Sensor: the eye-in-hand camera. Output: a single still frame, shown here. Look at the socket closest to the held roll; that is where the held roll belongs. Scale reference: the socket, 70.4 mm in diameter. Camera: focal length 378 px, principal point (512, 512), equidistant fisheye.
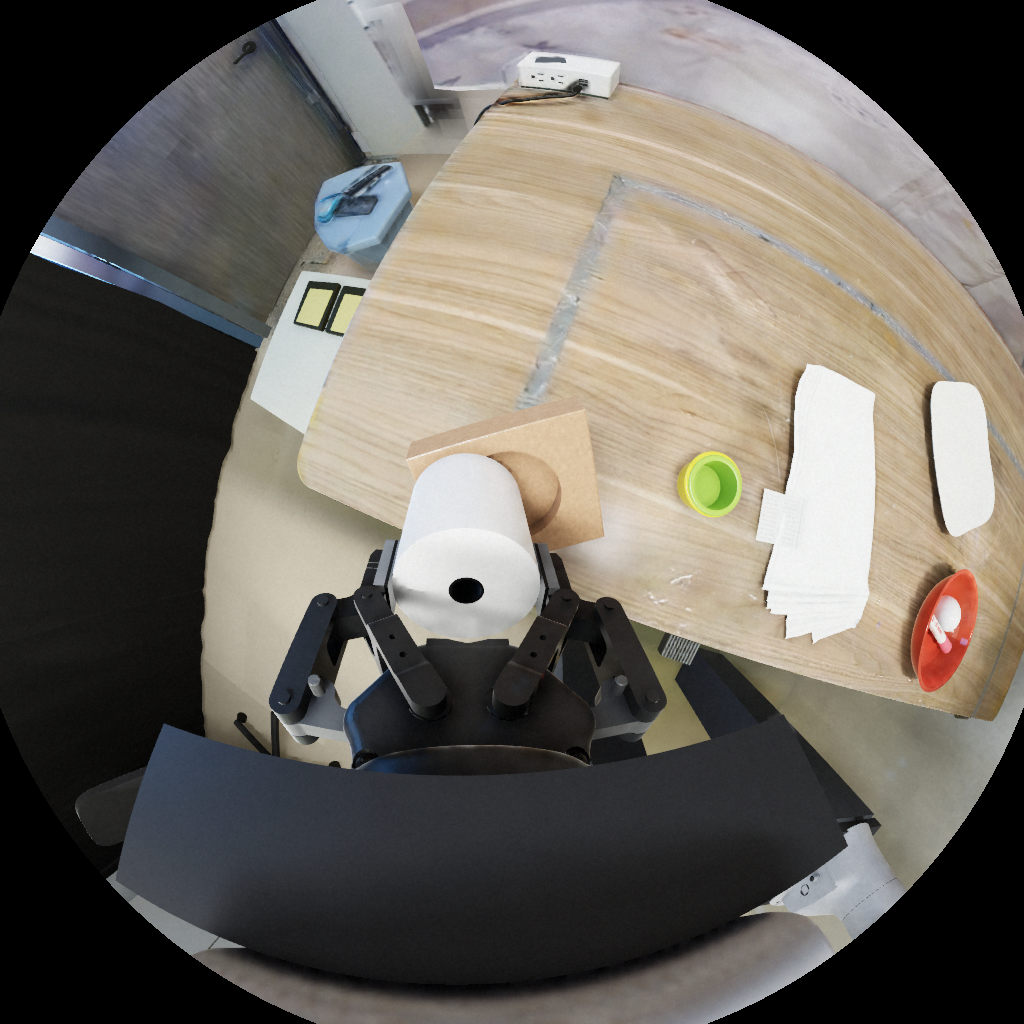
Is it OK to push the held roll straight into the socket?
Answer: No. Tilt the held roll's tail end 3 degrees to the far side, pivoting on its leading end. Shift the held roll 28 mm right and 3 mm to the far side. Then guide it straight in.

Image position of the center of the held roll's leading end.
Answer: (466, 503)

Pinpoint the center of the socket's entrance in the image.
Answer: (508, 500)

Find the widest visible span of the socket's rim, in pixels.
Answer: 107 px

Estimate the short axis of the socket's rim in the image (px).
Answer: 89 px

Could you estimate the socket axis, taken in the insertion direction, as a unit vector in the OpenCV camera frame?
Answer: [-0.10, -0.57, 0.82]

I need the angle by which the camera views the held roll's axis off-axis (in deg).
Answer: 30 degrees

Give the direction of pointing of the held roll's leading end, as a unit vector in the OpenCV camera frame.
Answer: [-0.10, -0.52, 0.85]

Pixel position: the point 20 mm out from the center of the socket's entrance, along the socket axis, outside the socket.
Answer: (511, 517)

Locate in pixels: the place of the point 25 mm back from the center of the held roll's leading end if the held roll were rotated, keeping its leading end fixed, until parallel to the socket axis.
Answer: (466, 527)

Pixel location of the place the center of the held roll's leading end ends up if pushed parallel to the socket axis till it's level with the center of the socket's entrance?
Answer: (466, 499)
